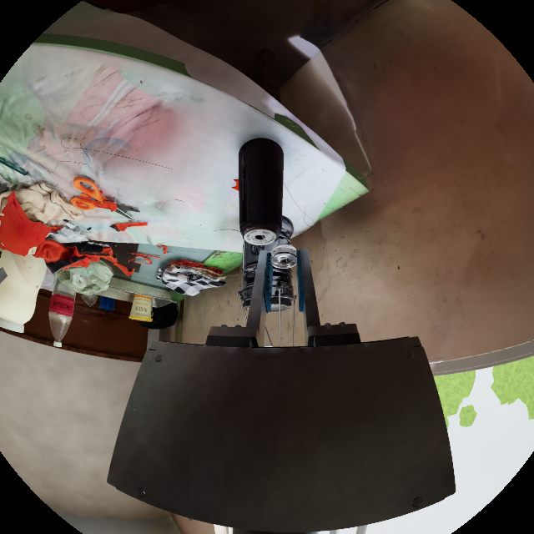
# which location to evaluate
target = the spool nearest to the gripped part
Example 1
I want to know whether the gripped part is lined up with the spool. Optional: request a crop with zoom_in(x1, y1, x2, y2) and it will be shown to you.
zoom_in(200, 150, 340, 290)
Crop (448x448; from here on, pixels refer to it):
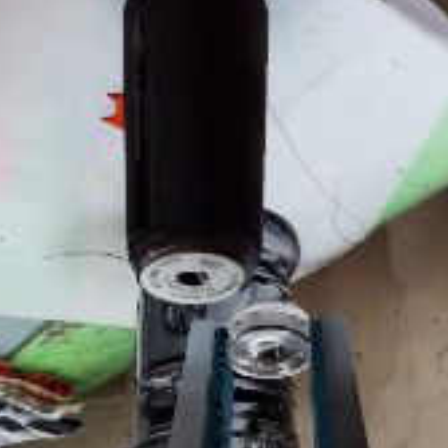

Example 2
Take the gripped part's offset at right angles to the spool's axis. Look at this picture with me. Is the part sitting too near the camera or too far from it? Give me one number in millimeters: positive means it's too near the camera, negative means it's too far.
+5.3 mm

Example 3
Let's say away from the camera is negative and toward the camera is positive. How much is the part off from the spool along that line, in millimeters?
+5.3 mm

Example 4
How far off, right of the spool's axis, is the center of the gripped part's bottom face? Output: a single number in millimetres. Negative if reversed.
+19.1

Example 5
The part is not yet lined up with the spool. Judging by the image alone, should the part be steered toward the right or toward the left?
Toward the left

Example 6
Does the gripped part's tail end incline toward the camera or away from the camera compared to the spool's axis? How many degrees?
12° toward

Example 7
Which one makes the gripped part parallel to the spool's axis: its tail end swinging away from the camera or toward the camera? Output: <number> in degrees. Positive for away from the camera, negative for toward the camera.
+12

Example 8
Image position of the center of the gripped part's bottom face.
(268,323)

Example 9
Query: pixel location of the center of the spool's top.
(194,278)

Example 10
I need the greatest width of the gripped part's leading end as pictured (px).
83

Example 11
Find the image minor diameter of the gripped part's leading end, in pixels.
49

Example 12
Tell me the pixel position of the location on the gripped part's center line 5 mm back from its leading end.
(268,339)

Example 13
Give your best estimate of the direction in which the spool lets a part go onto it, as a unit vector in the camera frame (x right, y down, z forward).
[0.00, -0.93, 0.36]

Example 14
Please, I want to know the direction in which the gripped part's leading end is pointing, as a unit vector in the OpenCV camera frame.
[0.02, -0.84, 0.54]

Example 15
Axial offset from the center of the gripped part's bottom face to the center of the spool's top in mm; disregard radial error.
16.5 mm

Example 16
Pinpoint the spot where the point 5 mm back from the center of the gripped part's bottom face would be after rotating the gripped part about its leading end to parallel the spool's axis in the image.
(268,341)

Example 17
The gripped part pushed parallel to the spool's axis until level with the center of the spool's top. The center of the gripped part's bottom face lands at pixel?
(265,267)
